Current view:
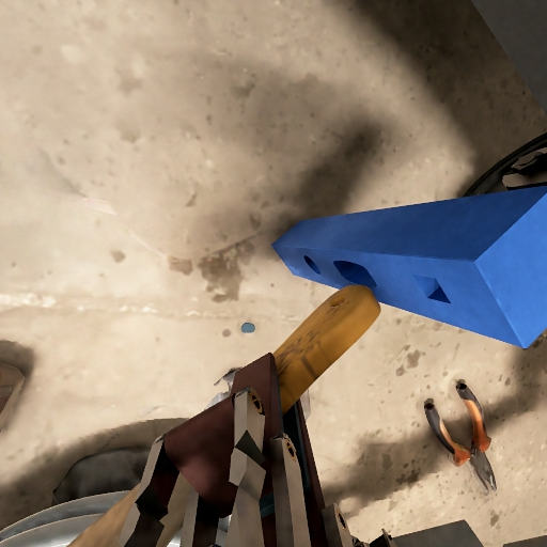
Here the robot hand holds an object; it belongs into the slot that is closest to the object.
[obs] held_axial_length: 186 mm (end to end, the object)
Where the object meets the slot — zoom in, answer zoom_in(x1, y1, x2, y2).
zoom_in(230, 220, 430, 420)
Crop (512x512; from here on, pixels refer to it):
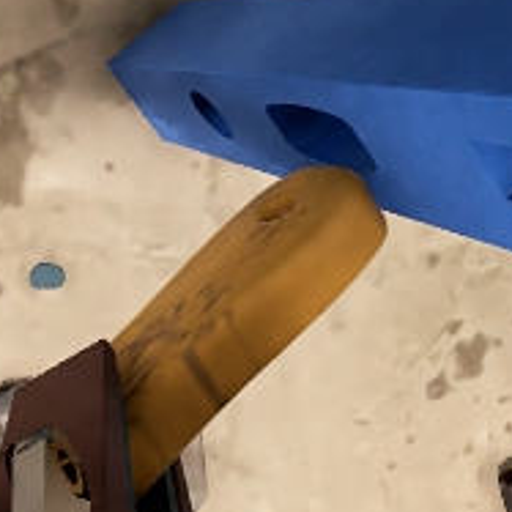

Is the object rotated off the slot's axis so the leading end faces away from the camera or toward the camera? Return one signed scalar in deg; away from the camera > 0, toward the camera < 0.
16

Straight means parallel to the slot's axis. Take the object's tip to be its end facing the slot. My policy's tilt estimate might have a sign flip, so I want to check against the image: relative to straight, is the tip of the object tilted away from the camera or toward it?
The tip is tilted away from the camera.

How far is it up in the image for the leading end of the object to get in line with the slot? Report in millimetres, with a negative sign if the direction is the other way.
13

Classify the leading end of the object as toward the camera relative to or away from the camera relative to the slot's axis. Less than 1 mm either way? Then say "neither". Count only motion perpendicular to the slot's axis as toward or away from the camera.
Away

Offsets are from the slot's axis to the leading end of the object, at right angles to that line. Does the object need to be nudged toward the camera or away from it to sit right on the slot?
Toward it
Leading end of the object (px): (343, 191)
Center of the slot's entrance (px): (316, 136)
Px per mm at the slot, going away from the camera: 1.5
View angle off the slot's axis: 71°
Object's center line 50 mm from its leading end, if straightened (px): (176, 341)
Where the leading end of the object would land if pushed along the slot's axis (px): (352, 182)
